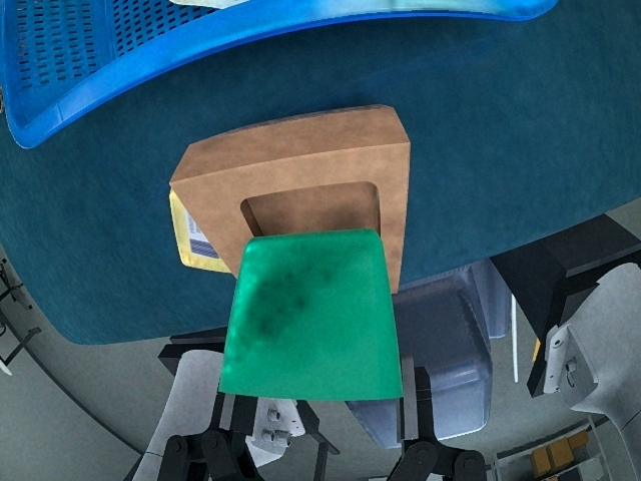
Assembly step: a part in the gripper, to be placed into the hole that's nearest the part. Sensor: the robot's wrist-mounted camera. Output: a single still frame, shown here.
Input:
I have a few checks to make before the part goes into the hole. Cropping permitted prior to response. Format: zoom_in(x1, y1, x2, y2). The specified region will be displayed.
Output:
zoom_in(120, 100, 430, 410)
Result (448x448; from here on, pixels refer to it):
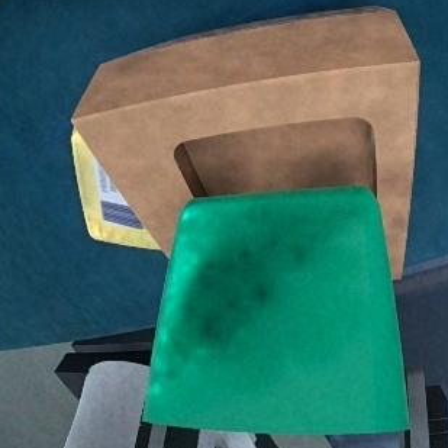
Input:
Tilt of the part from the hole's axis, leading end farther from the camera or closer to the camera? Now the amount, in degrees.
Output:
Closer, 9°
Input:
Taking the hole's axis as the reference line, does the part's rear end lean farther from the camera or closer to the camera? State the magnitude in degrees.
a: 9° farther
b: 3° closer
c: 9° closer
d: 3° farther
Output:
a
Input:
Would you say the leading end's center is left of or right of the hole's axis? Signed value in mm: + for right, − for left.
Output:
1
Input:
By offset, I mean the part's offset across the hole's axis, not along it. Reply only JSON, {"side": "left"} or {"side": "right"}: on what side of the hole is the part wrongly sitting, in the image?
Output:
{"side": "right"}
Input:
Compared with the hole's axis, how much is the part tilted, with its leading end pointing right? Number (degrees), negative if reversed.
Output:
2
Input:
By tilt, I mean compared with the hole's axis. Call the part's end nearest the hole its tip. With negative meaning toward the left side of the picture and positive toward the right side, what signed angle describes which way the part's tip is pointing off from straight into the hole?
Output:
+2°
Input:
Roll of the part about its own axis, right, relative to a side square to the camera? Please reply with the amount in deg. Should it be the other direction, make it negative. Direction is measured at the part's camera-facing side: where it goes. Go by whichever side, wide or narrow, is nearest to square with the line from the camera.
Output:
-10
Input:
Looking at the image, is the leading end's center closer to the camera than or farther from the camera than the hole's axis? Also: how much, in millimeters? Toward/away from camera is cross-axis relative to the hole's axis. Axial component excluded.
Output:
Farther, 8 mm
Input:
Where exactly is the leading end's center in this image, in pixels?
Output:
[293, 238]
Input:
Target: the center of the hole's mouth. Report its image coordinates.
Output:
[288, 209]
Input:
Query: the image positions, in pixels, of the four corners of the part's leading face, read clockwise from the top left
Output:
[181, 194], [373, 178], [371, 268], [244, 274]
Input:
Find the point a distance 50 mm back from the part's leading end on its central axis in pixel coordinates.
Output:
[291, 381]
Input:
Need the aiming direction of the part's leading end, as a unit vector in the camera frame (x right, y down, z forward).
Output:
[0.01, -0.87, 0.49]
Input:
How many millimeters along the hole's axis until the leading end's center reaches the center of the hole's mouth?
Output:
7 mm
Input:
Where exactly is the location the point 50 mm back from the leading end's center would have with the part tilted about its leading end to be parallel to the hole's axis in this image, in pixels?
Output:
[296, 377]
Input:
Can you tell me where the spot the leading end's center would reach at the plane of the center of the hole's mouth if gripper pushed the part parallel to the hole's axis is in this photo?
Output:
[293, 223]
